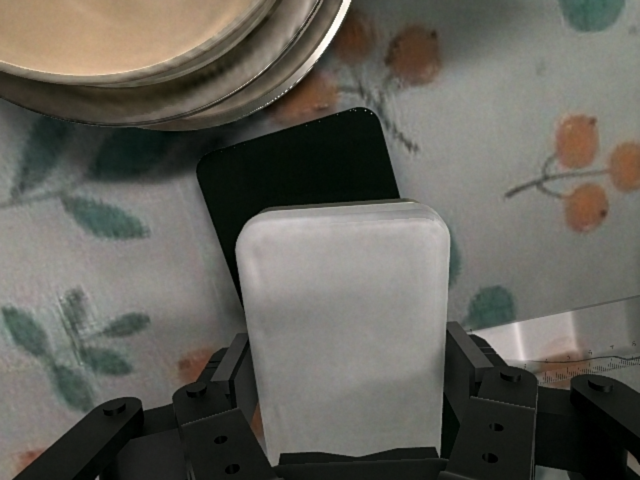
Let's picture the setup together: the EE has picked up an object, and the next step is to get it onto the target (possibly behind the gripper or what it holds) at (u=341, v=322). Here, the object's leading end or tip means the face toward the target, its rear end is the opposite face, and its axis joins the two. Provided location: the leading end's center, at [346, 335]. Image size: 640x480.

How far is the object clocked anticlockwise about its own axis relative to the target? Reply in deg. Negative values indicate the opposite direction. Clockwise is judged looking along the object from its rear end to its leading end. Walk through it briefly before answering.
Across its leading end, its midline runs from [267, 340] to [425, 331]
Matched to the target, that would run from [271, 354] to [424, 316]
So it's rolled about 12° clockwise
Answer: -12
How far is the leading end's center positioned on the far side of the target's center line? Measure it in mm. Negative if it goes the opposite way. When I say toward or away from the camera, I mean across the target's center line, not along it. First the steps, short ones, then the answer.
Leading end at [346, 335], target at [341, 322]
Gap along the axis ≈ 15.5 mm
Pushed straight on, it lands at [342, 321]
Its miss has a component of 1.5 px nearer to the camera
Scale that way ≈ 2.31 px/mm
Offset = 1.5 / 2.31 = 0.6 mm
Answer: -0.6
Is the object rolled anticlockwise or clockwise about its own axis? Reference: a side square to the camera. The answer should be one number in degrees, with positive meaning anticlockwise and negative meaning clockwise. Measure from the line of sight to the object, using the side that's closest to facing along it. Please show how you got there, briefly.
Across its leading end, its midline runs from [267, 340] to [425, 331]
Square to the camera, that would run from [267, 341] to [425, 329]
So it's rolled about 1° clockwise
Answer: -1
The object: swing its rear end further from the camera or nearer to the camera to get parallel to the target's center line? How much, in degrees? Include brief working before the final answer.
If it were straight, the object would be seen about 23° from end-on
It's seen about 35° from end-on
Its rear end leans 35 - 23 = 12° further from the camera, so its leading end points nearer to the camera
Answer: 12° nearer
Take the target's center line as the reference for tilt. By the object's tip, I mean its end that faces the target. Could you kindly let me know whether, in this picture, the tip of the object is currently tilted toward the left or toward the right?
The tip is tilted toward the right.
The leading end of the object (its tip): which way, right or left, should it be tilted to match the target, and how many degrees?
Left, 6°
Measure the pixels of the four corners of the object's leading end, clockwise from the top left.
[249, 208], [429, 196], [422, 436], [281, 443]
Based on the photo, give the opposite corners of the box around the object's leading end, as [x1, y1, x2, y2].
[249, 196, 429, 443]
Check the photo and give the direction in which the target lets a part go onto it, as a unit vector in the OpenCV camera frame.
[-0.04, -0.17, 0.98]
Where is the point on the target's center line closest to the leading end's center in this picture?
[345, 337]
